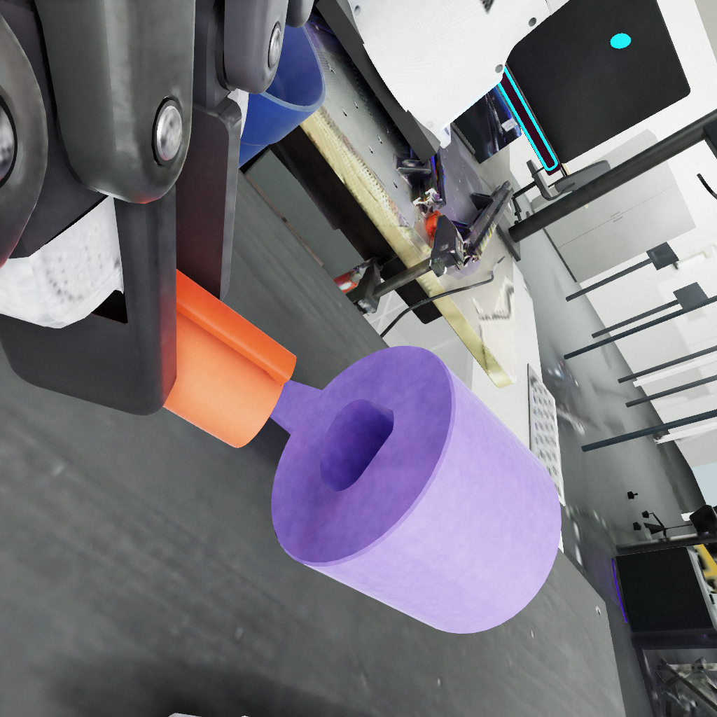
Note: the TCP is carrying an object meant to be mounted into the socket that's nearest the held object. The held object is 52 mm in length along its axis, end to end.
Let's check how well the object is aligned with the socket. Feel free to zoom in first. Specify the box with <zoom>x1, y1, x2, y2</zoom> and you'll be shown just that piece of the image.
<zoom>180, 330, 510, 660</zoom>
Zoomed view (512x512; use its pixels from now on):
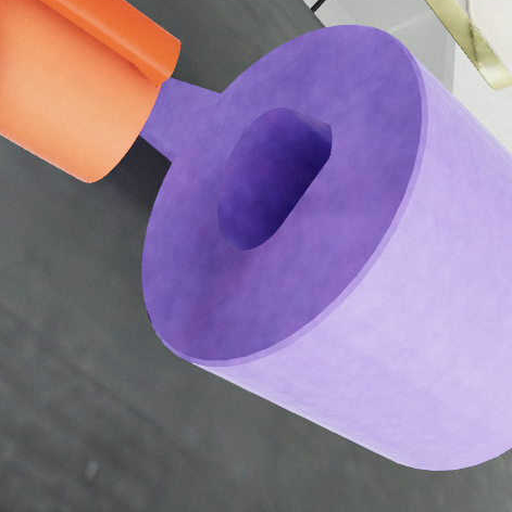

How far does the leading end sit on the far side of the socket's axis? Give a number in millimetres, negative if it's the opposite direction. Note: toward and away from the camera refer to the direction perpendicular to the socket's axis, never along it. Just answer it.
-4.7

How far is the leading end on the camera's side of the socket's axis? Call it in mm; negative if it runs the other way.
+4.7

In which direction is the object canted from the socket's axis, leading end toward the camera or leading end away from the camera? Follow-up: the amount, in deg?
toward, 3 degrees

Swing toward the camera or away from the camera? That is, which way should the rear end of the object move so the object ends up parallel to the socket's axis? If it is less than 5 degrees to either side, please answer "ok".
ok

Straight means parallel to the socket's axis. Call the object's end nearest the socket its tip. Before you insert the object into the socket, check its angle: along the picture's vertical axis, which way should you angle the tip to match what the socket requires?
Down

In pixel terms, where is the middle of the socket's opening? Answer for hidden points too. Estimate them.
(266, 171)

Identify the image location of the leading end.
(128, 103)

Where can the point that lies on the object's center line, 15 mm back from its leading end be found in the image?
(25, 36)

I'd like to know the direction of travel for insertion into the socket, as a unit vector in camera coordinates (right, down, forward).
[0.66, 0.58, 0.48]

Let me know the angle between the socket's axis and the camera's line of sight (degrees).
55 degrees

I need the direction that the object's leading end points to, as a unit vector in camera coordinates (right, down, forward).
[0.70, 0.56, 0.45]

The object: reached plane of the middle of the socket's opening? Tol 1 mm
no

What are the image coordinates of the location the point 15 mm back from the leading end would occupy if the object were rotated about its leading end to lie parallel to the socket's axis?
(28, 33)

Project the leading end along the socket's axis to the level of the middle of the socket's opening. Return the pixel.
(268, 200)
